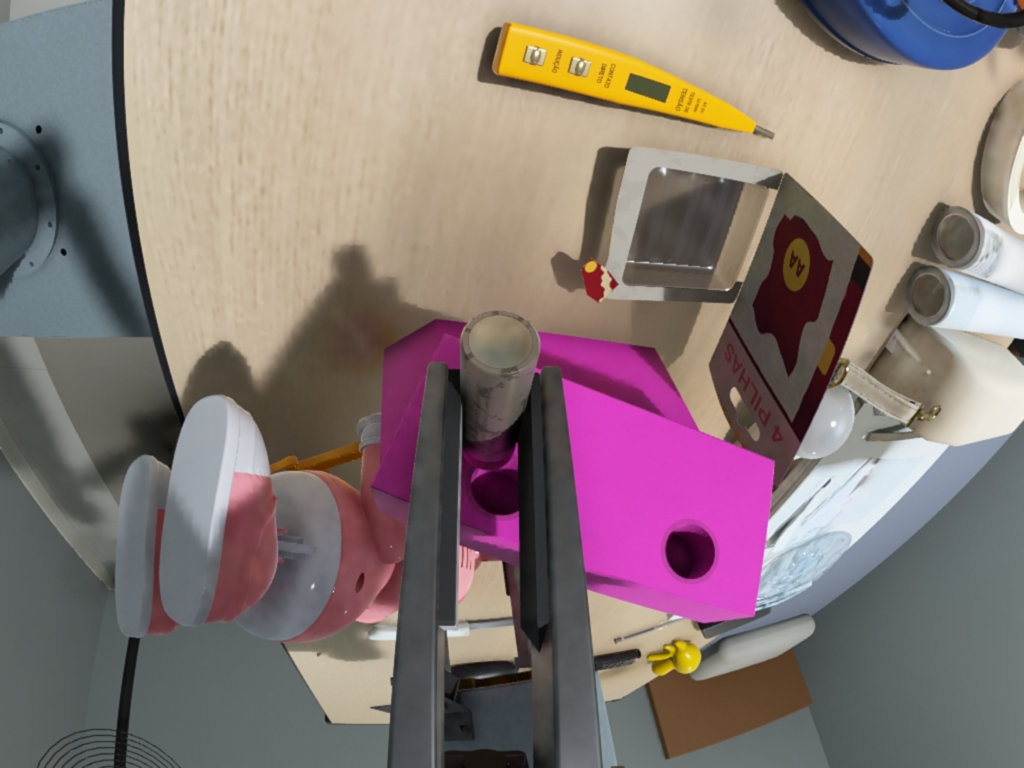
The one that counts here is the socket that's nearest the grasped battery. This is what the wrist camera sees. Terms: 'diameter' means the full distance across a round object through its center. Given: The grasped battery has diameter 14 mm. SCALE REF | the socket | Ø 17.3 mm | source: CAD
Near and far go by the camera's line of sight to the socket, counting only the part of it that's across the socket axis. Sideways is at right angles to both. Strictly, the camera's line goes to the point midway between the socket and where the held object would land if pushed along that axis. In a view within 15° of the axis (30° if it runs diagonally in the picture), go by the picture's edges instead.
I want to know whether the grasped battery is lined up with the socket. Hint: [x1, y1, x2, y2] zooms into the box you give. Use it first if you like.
[390, 310, 600, 520]
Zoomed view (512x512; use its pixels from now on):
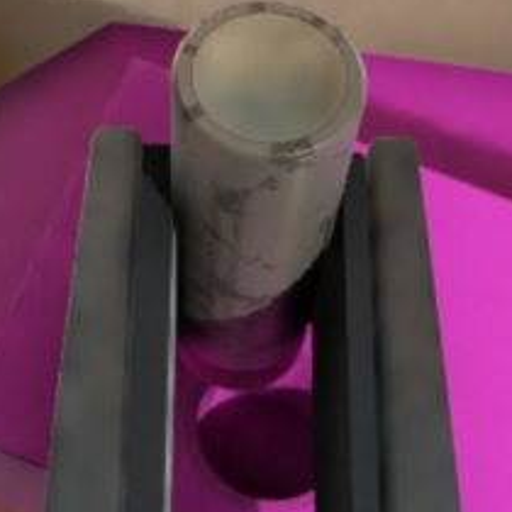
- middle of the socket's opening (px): [271, 428]
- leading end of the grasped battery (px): [238, 334]
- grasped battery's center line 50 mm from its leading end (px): [269, 76]
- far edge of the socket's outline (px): [297, 363]
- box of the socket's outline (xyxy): [197, 358, 345, 500]
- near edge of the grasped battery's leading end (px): [214, 389]
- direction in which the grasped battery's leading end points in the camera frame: [-0.09, 0.48, 0.87]
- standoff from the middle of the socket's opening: 12.0 mm
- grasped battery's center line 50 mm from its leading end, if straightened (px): [321, 85]
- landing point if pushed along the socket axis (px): [226, 371]
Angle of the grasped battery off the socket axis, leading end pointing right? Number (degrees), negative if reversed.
4.2
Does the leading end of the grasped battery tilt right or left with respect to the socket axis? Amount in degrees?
right, 4.2 degrees
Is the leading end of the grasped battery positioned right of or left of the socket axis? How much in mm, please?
left, 7.4 mm
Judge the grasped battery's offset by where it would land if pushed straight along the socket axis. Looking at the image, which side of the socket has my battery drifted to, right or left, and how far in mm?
Left, 7.4 mm
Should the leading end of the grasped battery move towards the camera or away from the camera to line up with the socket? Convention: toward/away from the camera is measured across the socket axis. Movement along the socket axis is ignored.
towards
